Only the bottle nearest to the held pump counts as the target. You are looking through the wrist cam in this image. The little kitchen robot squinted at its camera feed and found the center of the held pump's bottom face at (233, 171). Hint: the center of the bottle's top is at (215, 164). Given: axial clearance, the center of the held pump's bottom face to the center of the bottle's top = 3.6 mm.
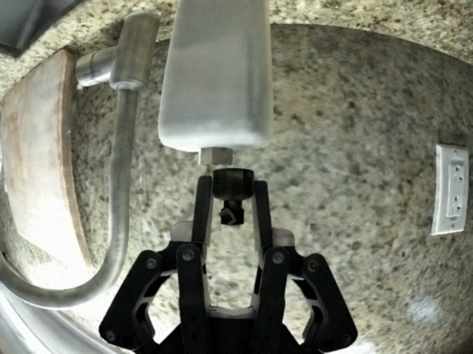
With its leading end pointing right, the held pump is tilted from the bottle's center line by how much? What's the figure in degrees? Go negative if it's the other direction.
0
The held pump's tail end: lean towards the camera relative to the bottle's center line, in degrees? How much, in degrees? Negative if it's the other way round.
7
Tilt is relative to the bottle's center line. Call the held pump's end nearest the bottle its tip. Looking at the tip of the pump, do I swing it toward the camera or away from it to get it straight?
Toward
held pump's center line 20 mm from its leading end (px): (232, 206)
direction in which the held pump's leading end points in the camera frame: [0.03, -1.00, 0.10]
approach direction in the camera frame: [0.03, -1.00, -0.02]
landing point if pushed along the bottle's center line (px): (233, 164)
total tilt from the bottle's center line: 7°
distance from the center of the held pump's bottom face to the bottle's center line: 10.9 mm
